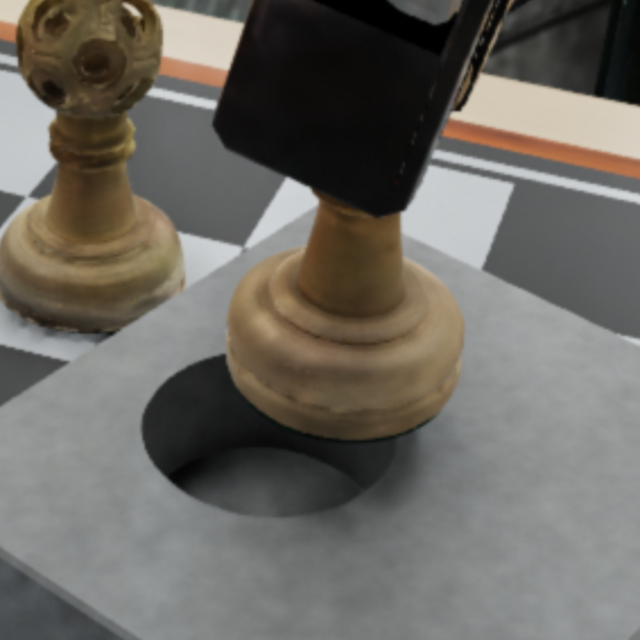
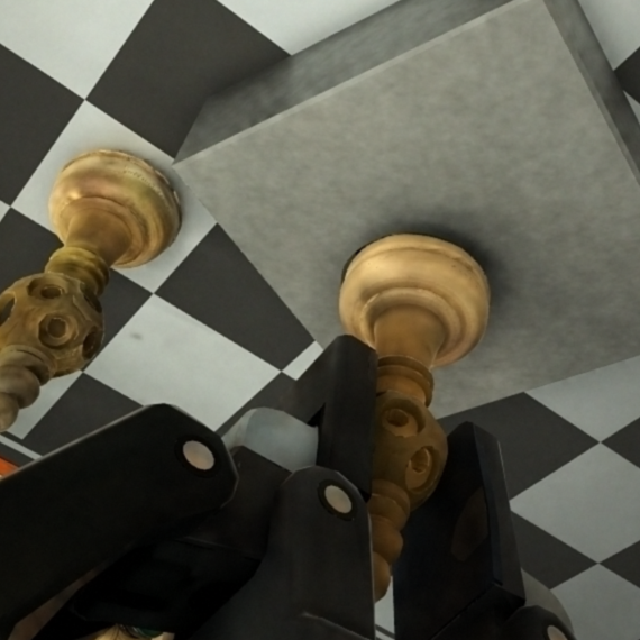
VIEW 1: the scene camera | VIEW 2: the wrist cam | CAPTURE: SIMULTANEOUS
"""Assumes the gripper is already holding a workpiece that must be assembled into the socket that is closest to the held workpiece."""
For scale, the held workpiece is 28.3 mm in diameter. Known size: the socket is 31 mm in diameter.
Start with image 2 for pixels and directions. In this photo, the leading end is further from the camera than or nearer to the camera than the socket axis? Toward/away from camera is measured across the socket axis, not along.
nearer
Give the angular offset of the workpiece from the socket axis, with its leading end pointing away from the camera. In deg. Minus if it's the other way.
1
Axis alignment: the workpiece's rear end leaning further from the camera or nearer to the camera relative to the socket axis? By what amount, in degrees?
1° nearer
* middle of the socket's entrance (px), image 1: [268, 428]
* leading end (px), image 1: [341, 369]
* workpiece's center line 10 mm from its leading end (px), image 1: [349, 301]
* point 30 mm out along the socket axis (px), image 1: [284, 221]
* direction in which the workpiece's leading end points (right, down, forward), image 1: [-0.11, 0.82, 0.56]
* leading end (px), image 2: [417, 288]
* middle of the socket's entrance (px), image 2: [414, 292]
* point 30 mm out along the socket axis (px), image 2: [399, 400]
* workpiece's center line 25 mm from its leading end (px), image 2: [403, 380]
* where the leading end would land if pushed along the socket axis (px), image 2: [421, 262]
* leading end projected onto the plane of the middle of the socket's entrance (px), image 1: [335, 421]
